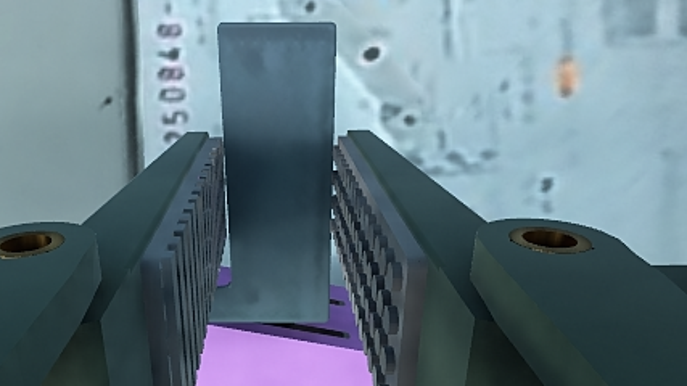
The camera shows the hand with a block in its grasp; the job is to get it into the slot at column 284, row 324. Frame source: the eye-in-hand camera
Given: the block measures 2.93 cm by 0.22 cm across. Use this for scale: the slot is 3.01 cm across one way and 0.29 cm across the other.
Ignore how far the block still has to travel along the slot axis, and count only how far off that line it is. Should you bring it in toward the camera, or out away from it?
Out away from it
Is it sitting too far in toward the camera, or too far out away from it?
Too far in toward the camera
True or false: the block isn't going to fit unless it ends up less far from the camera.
False
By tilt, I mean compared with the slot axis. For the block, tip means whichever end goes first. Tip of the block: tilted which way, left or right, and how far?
8° to the right
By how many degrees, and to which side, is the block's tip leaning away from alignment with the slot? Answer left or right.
8 degrees, right
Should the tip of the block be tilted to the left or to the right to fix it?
The tip should be tilted to the left.
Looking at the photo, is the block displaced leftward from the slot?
Yes
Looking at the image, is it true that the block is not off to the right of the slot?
Yes
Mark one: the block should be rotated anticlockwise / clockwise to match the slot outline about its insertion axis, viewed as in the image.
clockwise
